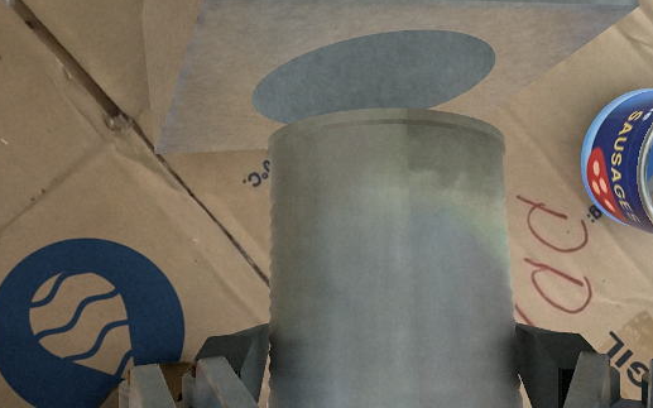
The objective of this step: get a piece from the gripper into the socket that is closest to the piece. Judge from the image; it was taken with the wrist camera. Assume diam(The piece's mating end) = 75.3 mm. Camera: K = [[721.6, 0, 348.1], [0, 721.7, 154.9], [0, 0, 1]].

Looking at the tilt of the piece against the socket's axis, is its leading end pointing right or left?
Right
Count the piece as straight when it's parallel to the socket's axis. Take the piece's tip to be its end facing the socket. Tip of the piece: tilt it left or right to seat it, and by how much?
Left by 9°
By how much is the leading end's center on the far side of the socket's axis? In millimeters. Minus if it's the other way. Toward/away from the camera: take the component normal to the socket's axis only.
7.1
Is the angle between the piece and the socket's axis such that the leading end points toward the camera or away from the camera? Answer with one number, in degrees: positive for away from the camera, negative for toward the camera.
1
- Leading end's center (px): [384, 147]
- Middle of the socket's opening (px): [373, 85]
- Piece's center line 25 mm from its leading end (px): [386, 224]
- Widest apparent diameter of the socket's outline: 248 px
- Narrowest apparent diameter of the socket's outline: 87 px
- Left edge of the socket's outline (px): [254, 108]
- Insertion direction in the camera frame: [-0.16, -0.95, 0.27]
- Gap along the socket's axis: 18.7 mm
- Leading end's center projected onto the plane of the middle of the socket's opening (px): [374, 93]
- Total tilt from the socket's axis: 9°
